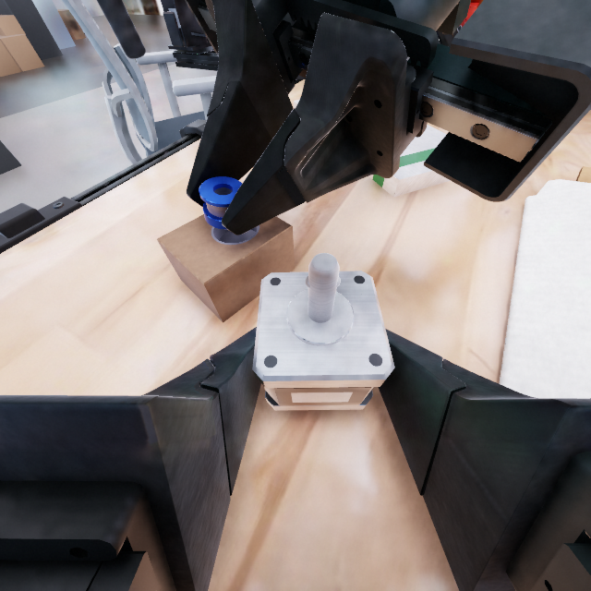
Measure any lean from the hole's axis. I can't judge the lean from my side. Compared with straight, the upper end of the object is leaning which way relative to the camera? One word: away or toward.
toward
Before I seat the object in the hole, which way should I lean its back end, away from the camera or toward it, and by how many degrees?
Away from the camera, by 5 degrees.
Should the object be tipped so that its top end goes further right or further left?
left
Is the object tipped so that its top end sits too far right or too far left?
right
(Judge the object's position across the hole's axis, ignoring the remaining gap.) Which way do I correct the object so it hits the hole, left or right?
right
